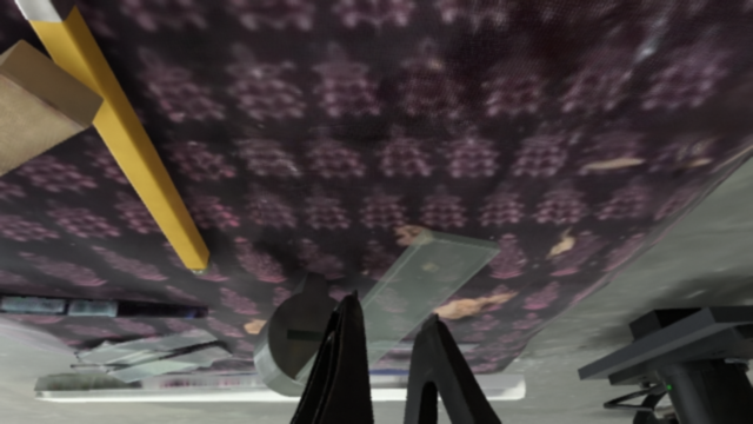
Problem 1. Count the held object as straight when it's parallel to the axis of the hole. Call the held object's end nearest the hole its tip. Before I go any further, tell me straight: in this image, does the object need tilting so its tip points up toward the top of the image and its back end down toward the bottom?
Yes
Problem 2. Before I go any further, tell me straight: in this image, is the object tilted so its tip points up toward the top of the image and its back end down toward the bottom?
No
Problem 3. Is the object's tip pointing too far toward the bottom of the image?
Yes
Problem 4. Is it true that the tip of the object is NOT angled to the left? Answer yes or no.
no
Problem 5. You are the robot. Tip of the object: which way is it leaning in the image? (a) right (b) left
b
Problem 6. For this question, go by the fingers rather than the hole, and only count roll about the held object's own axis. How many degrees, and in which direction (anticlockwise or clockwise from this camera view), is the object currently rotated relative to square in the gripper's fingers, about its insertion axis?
11°, anticlockwise
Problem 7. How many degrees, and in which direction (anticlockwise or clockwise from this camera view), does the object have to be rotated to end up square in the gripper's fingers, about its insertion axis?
11°, clockwise
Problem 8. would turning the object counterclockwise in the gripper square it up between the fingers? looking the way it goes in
no
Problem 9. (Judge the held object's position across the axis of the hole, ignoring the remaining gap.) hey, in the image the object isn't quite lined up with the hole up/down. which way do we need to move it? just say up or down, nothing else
up
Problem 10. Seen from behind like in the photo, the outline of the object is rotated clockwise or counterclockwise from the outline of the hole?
counterclockwise
